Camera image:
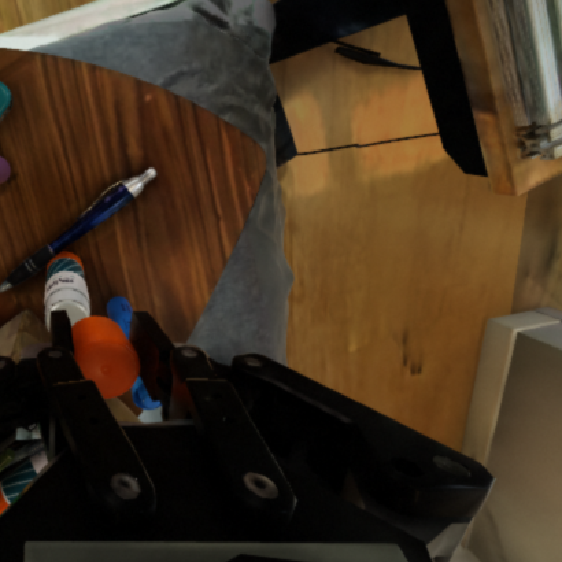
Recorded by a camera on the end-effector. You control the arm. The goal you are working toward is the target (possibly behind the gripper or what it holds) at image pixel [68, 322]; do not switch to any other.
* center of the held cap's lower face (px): (95, 344)
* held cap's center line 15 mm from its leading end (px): (100, 358)
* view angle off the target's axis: 24.9°
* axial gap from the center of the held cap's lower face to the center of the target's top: 2.9 cm
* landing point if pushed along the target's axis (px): (90, 317)
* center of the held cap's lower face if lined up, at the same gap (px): (69, 349)

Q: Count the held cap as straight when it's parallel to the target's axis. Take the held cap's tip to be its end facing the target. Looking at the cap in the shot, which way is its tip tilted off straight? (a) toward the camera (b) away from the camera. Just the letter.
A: b

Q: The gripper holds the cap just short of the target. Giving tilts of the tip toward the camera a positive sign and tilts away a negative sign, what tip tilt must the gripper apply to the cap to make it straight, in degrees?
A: +4.1°

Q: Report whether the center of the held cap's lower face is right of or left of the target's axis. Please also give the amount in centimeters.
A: right, 1.2 cm

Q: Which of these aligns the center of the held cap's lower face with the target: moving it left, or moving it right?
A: left
